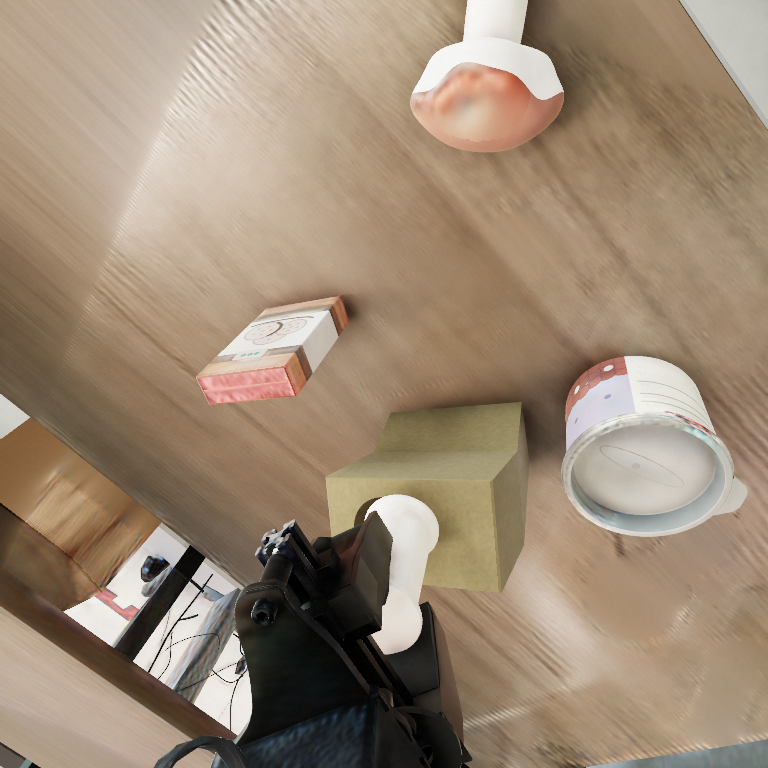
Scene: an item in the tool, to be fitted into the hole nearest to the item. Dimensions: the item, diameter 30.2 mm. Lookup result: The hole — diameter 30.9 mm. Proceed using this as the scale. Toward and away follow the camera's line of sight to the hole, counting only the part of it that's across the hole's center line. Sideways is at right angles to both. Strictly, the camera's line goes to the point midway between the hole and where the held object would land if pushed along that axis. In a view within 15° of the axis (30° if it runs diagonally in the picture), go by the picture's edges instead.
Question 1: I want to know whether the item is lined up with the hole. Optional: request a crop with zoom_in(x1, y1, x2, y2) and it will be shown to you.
zoom_in(300, 420, 490, 610)
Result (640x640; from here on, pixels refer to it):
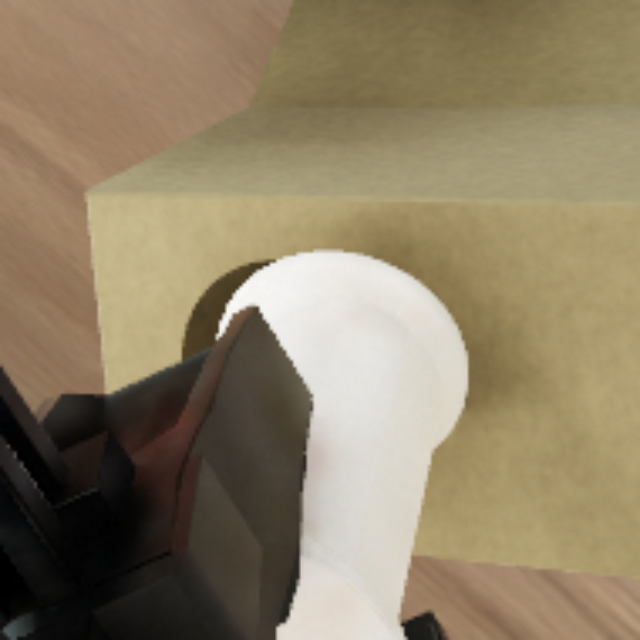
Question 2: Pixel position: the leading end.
[342, 359]
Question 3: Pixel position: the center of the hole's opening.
[288, 377]
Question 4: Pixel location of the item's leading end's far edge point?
[263, 427]
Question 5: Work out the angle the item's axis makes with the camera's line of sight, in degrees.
37°
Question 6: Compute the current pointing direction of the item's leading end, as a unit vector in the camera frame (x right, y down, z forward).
[0.20, -0.36, 0.91]
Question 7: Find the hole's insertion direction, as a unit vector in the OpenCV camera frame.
[0.41, -0.11, 0.91]
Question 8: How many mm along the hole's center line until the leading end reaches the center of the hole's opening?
11.6 mm
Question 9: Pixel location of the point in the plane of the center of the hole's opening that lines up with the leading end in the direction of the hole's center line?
[377, 327]
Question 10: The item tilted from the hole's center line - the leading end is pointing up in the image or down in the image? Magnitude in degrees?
up, 18°
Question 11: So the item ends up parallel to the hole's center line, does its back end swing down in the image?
no
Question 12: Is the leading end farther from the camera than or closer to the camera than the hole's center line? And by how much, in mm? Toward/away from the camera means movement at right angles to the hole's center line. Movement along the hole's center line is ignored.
closer, 14.6 mm
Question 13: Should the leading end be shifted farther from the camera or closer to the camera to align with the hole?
farther
